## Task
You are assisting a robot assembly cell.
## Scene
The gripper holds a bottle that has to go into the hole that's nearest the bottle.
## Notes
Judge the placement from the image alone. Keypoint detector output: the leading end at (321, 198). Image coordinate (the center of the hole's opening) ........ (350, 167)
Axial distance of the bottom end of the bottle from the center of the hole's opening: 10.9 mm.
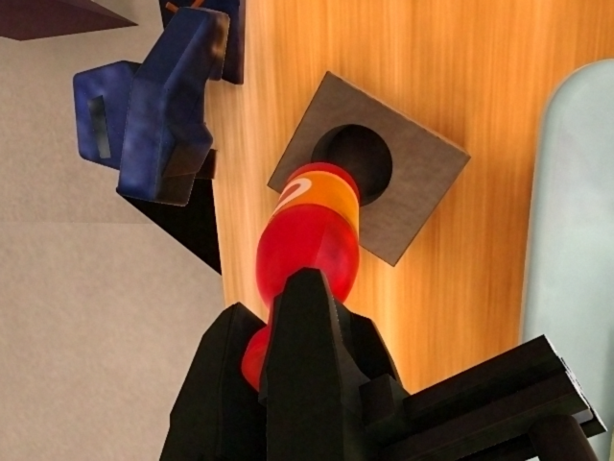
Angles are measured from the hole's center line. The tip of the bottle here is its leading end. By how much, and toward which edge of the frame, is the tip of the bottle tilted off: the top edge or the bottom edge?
11° toward the top edge
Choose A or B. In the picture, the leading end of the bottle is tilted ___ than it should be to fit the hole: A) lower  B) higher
B
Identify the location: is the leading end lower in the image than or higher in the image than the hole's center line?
Lower
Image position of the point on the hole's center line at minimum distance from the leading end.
(345, 169)
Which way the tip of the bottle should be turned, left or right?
It should be turned to the right.
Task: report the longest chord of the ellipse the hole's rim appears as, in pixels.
84
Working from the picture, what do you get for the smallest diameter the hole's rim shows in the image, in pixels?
82
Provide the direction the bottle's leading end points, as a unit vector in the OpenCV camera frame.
[0.11, -0.42, 0.90]
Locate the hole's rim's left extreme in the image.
(310, 165)
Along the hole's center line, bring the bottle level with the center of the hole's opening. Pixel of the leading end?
(327, 194)
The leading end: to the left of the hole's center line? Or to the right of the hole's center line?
Left
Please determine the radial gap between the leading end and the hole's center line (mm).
16.4
